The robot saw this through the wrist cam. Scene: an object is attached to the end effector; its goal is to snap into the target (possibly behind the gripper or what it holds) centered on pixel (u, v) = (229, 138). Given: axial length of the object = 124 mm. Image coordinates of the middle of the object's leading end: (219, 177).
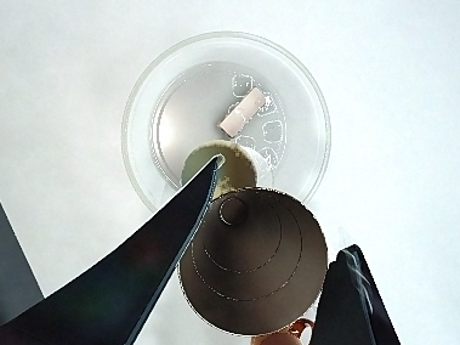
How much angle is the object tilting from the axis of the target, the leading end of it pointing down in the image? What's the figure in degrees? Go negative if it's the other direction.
-0.5
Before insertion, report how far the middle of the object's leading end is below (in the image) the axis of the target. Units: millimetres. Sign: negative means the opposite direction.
+26.7
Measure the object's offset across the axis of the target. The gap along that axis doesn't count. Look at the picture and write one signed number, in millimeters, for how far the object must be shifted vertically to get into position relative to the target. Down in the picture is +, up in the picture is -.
-26.7 mm
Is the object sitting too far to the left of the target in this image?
Yes
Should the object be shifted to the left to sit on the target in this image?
No
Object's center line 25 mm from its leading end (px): (222, 186)
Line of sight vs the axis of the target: 7.5°
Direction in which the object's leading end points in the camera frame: [-0.08, -0.05, 1.00]
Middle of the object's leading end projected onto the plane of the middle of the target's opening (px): (218, 175)
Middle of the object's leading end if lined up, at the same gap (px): (230, 139)
